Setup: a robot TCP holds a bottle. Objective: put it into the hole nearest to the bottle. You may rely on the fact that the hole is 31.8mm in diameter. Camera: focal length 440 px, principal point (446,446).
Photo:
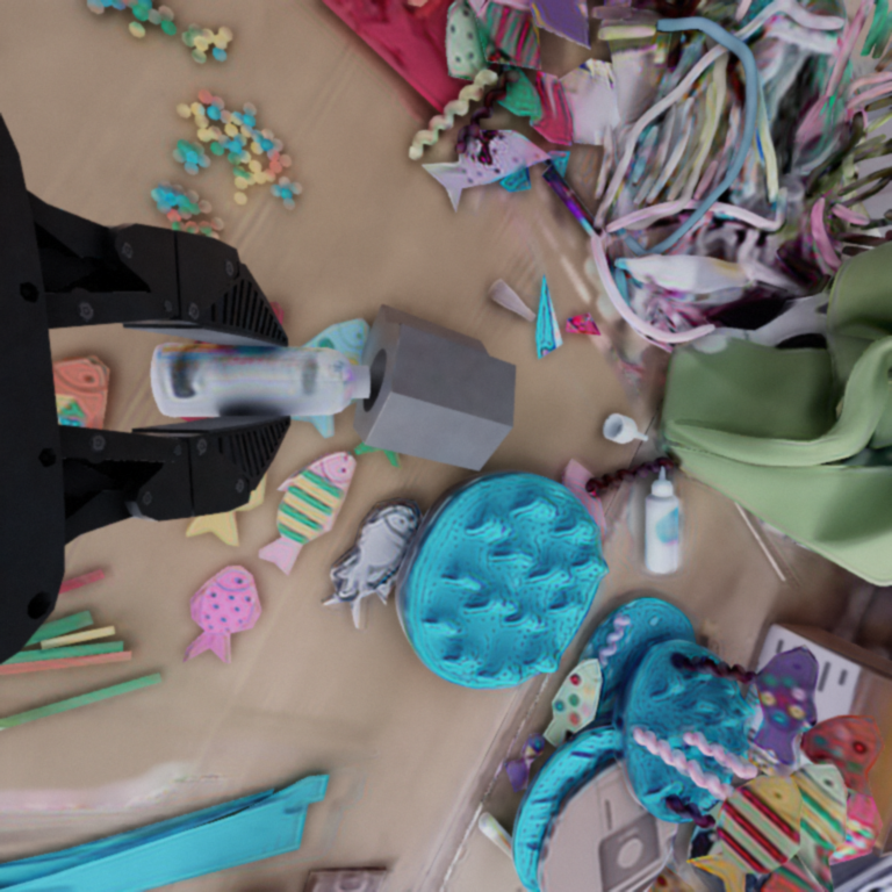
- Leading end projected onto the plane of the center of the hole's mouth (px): (374,383)
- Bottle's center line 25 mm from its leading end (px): (313,381)
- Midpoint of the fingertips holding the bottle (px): (259,381)
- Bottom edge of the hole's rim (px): (365,411)
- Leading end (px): (368,381)
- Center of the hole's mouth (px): (374,380)

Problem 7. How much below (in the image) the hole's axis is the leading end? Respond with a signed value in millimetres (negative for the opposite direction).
1.6

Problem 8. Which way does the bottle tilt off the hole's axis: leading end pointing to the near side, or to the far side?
Near side

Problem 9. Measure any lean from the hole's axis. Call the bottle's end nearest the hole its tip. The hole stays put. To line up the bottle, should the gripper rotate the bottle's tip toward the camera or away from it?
Rotate the tip 5° away from the camera.

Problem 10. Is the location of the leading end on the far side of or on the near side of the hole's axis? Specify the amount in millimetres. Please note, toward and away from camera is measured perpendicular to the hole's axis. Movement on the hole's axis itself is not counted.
Can't tell exactly from this view: somewhere between 9.0 mm to the near side and 1.0 mm to the far side. A closer look or another angle would help.
